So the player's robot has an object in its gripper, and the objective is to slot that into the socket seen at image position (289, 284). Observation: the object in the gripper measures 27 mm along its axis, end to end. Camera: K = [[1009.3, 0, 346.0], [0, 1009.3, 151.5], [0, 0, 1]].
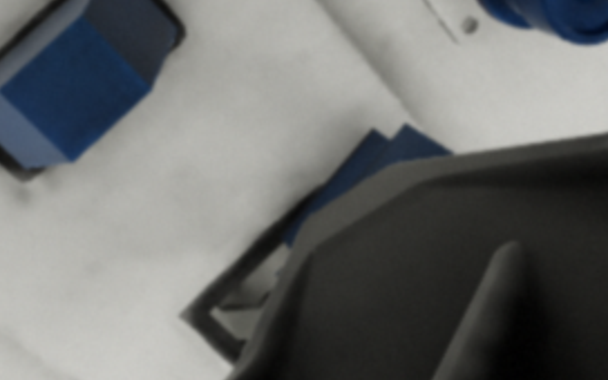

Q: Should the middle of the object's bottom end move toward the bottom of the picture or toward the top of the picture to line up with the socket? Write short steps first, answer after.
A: Leading end at (350, 201), socket at (289, 284)
Gap along the axis ≈ 2.8 mm
Pushed straight in, it lands at (342, 193)
Its miss has a component of 82.4 px toward the top of the picture
Scale that way ≈ 7.67 px/mm
Offset = 82.4 / 7.67 = 10.7 mm
Final answer: down

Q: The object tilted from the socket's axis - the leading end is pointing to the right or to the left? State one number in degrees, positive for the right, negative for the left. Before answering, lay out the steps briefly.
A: Leading end at (350, 201)
10 mm back along its center line: (376, 227)
If it were straight, that would be at (384, 233)
The difference has a component of 7.9 px to the left
At about 8.64 px/mm, that's 7.9 / 8.64 = 0.9 mm
Its back end leans asin(0.9 / 10) = 5° that way, so its leading end points to the right
Final answer: 5

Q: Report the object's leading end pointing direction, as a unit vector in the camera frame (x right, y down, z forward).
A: [-0.27, -0.23, 0.93]

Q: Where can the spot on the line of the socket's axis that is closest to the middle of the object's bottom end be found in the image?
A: (296, 294)
